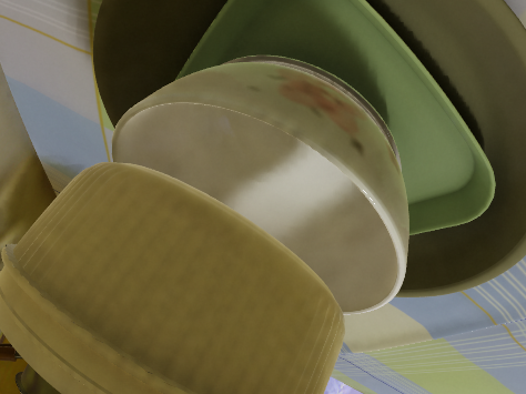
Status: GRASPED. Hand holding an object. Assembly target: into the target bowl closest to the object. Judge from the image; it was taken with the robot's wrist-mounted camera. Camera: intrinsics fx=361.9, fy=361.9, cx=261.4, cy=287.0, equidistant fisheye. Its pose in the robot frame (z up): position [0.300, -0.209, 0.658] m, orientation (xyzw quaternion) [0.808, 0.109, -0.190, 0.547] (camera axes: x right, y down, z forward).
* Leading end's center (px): (219, 244)
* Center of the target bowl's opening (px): (243, 229)
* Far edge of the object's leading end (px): (212, 262)
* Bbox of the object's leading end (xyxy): [106, 158, 341, 313]
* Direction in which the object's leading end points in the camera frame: [0.50, -0.85, 0.15]
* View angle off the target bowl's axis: 64.1°
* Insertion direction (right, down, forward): [0.43, -0.84, 0.33]
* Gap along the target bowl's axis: 12.7 mm
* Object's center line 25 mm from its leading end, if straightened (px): (184, 305)
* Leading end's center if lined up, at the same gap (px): (228, 256)
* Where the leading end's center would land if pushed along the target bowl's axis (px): (235, 216)
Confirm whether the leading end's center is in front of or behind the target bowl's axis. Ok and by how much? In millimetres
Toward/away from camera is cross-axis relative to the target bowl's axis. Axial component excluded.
In front, 6.1 mm
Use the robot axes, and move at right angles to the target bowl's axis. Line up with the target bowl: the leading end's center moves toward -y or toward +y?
-y
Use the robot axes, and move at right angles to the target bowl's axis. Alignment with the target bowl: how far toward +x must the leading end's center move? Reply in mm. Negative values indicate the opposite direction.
+2.7
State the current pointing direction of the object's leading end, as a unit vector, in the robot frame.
[0.10, 0.17, -0.98]
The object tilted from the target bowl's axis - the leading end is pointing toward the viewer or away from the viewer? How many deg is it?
Toward, 11.1°
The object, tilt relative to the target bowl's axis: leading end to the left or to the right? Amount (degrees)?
Right, 2.2°
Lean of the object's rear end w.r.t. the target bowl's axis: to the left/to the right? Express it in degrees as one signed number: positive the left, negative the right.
+2.2
